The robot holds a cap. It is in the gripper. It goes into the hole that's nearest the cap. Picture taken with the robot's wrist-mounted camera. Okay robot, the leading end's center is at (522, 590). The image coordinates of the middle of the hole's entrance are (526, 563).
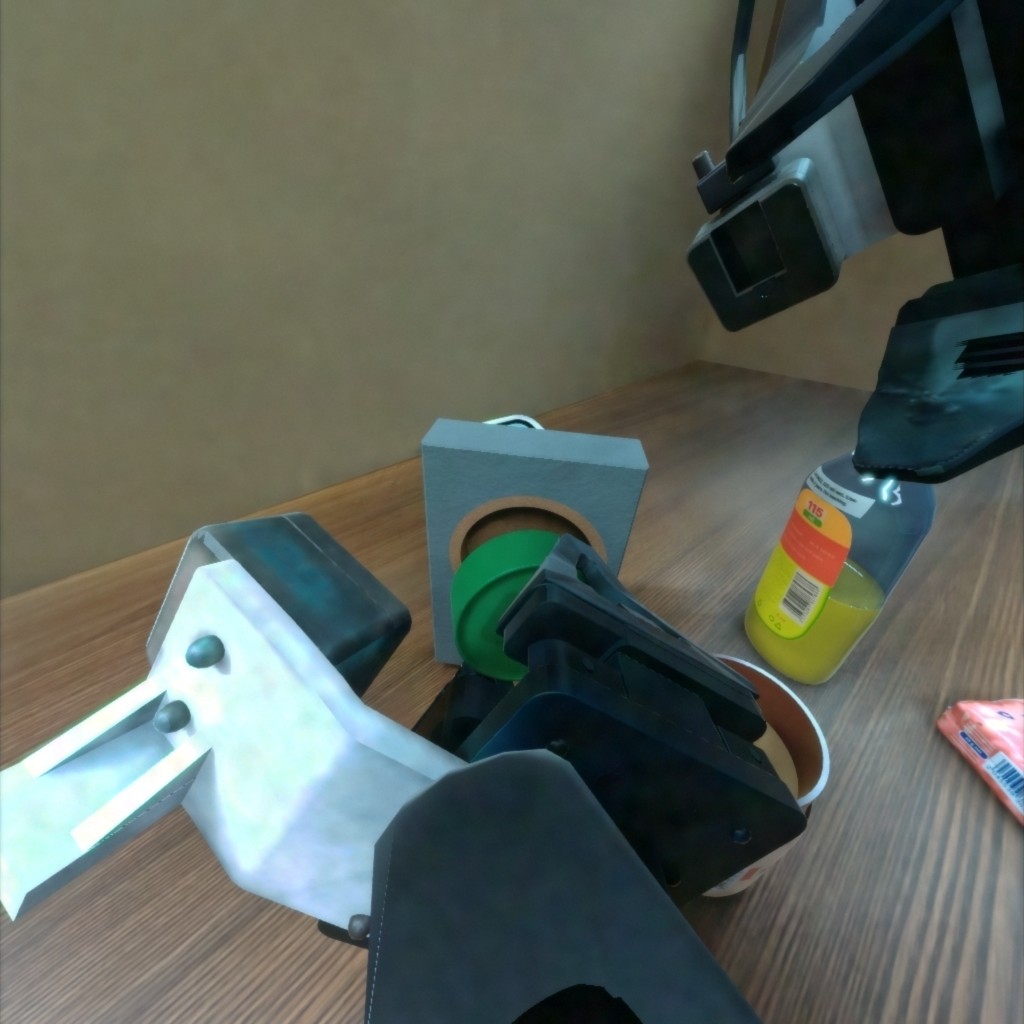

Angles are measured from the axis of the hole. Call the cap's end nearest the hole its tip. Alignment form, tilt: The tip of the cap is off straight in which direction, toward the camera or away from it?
The tip is off straight by 6° away from the camera.

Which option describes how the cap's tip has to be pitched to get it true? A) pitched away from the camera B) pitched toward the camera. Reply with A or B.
B

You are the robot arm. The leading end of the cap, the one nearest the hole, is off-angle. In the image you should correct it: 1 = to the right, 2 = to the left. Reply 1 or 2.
1

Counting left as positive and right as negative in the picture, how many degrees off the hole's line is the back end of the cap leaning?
-16°

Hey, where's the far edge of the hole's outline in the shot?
(520, 609)

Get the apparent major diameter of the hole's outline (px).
135 px

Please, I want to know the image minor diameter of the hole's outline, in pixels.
102 px

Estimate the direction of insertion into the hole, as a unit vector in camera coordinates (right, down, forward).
[0.12, -0.55, 0.83]

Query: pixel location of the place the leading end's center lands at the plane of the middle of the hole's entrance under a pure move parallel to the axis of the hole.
(526, 563)
